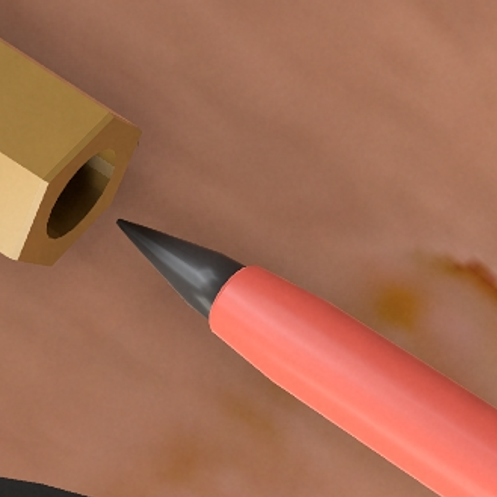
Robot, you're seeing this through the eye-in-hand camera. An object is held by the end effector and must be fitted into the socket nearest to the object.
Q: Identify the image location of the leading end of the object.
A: x=118, y=221
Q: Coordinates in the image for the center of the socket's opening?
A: x=81, y=194
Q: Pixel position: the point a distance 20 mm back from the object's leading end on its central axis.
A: x=287, y=332
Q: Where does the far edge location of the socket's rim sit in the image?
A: x=96, y=203
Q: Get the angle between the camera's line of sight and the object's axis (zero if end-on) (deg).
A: 64°
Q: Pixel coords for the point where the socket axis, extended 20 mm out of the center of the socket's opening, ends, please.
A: x=265, y=313
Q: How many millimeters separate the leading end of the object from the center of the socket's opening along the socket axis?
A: 3 mm
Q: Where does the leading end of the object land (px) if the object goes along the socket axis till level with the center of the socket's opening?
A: x=93, y=205
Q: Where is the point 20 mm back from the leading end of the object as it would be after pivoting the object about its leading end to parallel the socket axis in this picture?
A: x=296, y=336
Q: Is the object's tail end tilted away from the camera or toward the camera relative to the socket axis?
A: toward
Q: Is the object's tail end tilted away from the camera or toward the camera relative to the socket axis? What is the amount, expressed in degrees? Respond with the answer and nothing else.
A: toward, 10°
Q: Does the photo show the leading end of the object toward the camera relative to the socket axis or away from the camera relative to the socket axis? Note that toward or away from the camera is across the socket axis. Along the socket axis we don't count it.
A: away
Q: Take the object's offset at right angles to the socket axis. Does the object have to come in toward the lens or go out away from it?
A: in
